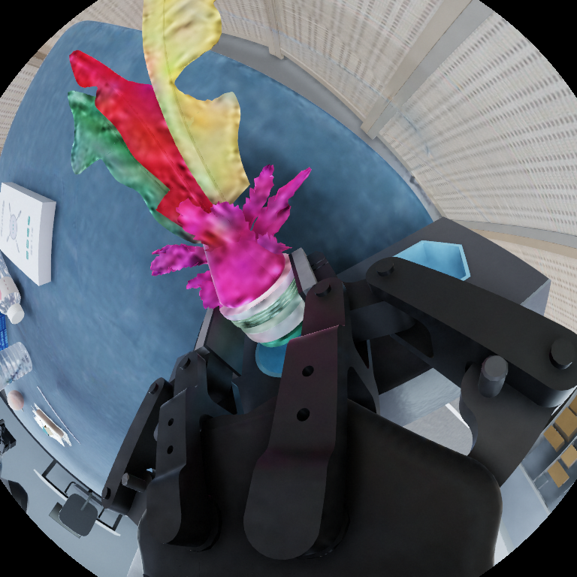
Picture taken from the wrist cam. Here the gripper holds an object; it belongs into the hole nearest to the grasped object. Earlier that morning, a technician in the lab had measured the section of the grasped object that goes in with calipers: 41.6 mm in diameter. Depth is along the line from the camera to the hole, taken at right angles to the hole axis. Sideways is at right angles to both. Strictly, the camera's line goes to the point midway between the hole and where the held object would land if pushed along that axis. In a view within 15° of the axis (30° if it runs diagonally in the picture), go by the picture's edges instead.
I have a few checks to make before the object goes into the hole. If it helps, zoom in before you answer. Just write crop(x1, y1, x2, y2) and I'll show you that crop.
crop(60, 130, 420, 490)
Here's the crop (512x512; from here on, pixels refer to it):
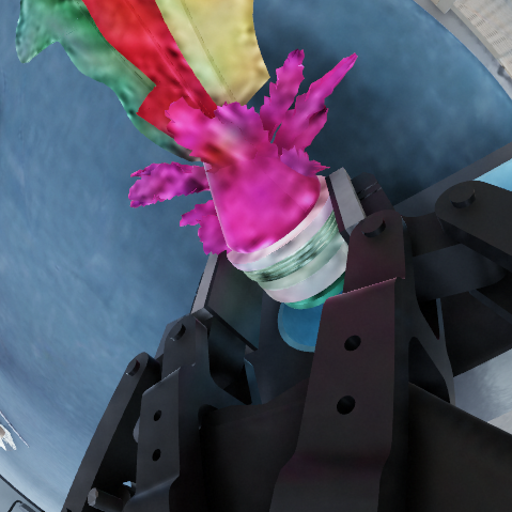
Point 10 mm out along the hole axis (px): [321, 272]
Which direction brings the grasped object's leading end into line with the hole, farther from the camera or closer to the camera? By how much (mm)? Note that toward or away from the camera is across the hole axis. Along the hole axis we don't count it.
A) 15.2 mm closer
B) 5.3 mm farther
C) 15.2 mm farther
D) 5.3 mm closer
D
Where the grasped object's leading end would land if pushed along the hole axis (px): [330, 284]
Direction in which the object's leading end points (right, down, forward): [0.51, 0.72, 0.47]
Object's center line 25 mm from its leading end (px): [280, 221]
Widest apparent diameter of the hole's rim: 129 px
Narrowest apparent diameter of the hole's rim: 79 px
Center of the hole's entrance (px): [335, 291]
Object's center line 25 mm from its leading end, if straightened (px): [280, 220]
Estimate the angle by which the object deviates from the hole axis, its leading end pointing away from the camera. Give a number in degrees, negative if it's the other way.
1
